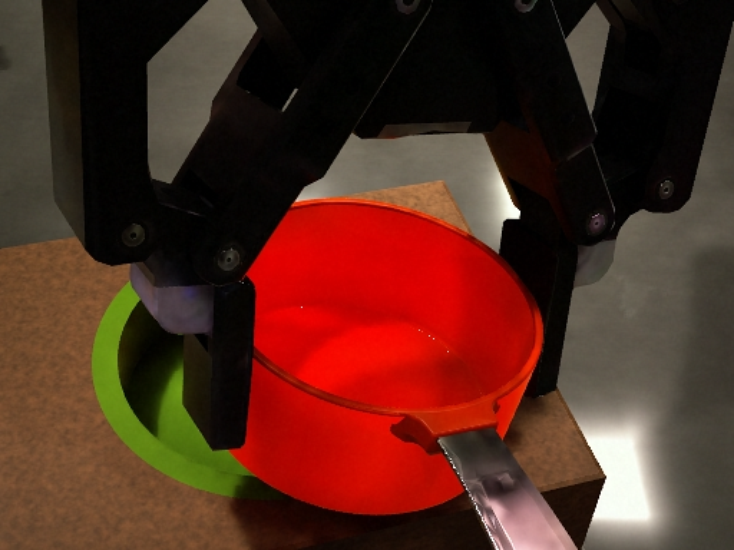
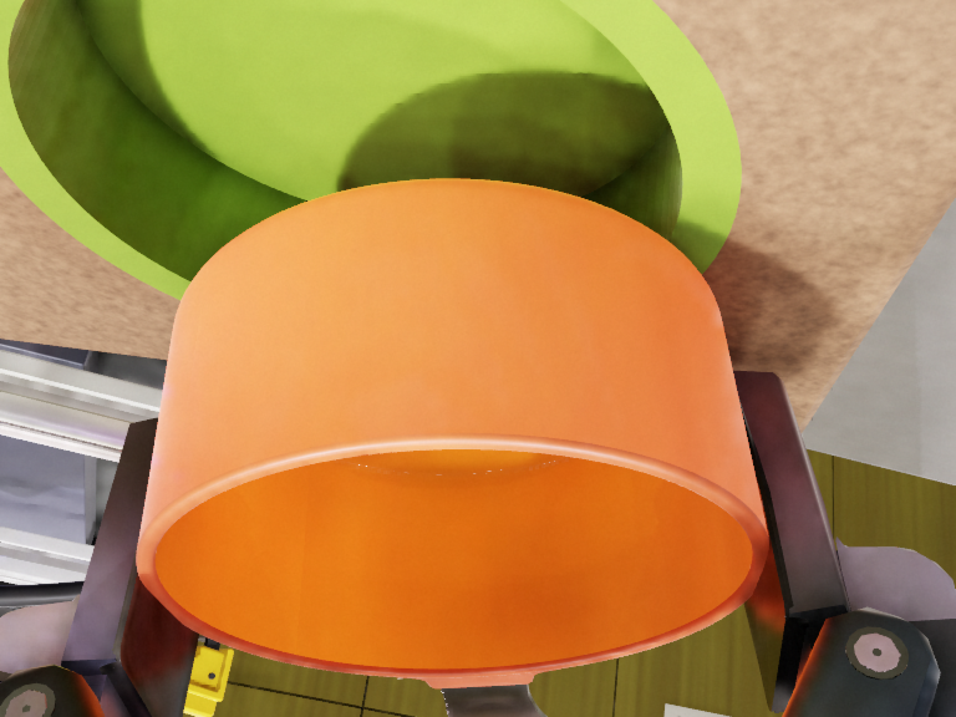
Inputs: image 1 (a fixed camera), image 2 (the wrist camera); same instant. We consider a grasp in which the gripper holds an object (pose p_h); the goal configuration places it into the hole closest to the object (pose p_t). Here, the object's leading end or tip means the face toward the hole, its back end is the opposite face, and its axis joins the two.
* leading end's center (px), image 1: [351, 403]
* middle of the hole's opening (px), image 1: [271, 350]
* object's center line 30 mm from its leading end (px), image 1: [376, 305]
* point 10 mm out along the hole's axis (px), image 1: [271, 323]
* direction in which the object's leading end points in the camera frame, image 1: [-0.19, 0.78, 0.60]
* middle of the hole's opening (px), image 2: [347, 176]
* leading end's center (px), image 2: [451, 343]
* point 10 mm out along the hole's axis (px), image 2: [331, 249]
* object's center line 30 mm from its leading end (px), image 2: [454, 558]
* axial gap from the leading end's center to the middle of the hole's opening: 6.2 mm
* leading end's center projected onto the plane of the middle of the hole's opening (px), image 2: [458, 303]
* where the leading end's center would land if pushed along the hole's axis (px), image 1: [350, 420]
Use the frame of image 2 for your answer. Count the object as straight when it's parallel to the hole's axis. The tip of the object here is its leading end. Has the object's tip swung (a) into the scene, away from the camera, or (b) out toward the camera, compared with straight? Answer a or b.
a
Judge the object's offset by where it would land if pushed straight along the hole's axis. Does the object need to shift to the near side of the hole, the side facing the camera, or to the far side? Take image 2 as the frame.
near
